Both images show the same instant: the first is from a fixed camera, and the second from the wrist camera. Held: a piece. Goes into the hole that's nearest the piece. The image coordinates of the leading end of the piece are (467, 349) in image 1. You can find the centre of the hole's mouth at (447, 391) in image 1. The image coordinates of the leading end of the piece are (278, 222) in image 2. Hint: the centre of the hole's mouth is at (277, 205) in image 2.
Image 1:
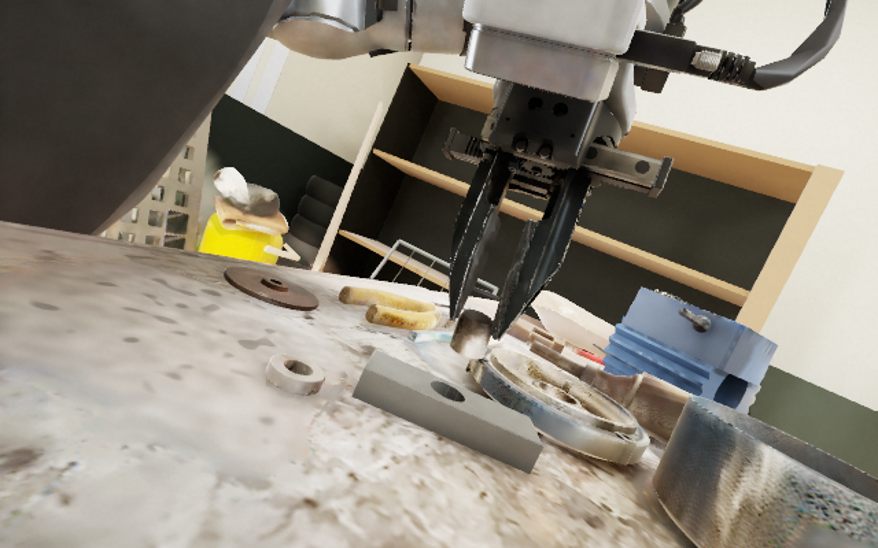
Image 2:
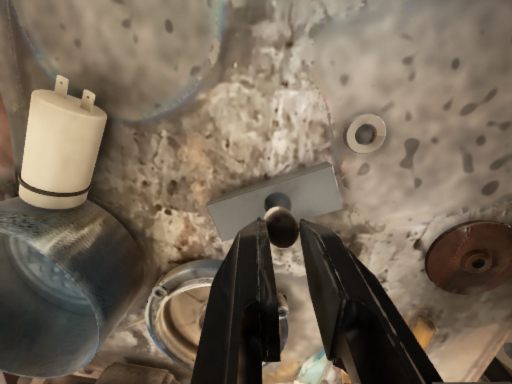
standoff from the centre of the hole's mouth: 21.0 mm
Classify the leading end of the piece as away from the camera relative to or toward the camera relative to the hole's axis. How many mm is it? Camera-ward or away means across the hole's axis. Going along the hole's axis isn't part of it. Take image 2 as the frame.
0.8 mm away
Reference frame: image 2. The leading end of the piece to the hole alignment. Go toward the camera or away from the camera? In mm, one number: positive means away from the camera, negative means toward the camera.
-0.8
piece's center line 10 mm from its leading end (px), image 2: (280, 227)
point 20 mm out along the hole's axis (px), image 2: (278, 219)
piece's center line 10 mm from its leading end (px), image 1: (473, 329)
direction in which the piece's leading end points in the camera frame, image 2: [0.02, -0.14, 0.99]
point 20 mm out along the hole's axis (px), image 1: (466, 351)
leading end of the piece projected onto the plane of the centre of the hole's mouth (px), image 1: (447, 390)
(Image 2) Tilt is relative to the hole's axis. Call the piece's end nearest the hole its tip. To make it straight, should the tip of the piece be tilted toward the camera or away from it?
The tip should be tilted 10° toward the camera.
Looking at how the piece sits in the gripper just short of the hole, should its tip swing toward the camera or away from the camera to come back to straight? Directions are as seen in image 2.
Its tip should swing 10° toward the camera.
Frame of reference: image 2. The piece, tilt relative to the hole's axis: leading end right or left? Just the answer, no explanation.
left
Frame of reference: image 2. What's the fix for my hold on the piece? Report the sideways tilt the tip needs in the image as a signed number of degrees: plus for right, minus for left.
4°
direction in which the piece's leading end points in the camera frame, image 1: [-0.29, 0.93, 0.24]
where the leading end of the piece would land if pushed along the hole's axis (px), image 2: (278, 207)
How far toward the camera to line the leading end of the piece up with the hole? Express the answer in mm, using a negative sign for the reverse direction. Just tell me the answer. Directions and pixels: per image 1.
0.8
